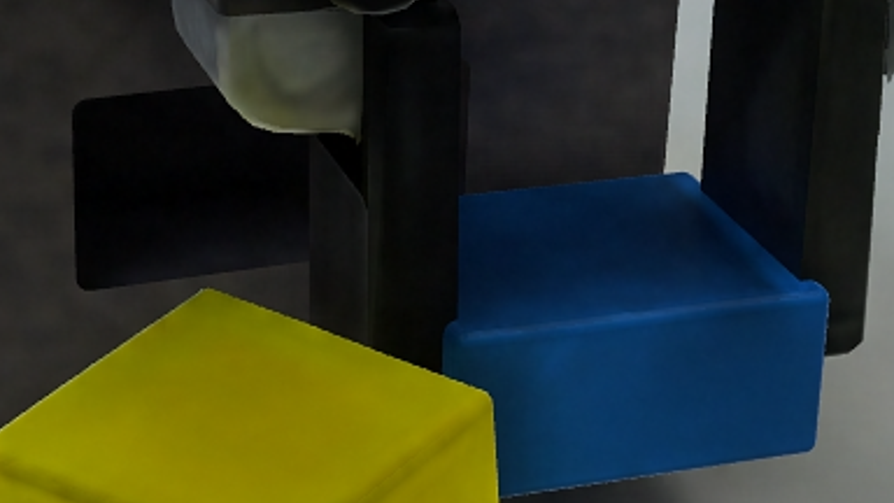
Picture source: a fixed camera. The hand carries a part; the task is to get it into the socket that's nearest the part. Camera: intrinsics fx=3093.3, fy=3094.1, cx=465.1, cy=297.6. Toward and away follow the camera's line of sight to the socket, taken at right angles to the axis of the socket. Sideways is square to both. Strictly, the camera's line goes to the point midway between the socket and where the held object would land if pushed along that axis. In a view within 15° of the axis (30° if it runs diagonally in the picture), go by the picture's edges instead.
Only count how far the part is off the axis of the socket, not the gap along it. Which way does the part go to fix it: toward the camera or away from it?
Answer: Toward the camera, 16.9 mm.

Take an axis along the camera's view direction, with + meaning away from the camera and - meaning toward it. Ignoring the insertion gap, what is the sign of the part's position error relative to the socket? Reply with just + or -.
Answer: +

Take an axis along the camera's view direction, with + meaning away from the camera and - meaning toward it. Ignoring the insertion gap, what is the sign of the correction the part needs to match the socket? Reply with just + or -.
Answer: -

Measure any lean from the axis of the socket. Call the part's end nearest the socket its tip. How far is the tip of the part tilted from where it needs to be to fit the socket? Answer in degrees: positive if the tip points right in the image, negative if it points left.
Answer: -2°

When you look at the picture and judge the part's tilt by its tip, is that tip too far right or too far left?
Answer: The tip is too far left.

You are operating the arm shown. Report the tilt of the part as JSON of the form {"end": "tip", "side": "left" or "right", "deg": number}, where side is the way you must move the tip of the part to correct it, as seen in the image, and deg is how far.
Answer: {"end": "tip", "side": "right", "deg": 2}

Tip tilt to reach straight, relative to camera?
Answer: 3° toward the camera.

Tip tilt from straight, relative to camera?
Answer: 3° away from the camera.

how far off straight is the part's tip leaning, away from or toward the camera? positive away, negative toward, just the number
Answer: +3°

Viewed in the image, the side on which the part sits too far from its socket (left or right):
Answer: Right

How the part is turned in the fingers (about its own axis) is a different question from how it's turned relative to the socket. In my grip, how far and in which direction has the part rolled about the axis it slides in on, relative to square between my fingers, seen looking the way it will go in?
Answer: 2° clockwise

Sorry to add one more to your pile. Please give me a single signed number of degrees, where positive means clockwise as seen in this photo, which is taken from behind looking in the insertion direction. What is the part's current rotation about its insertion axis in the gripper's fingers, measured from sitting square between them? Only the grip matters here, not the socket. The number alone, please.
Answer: 2

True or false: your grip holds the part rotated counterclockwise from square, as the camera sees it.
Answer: False
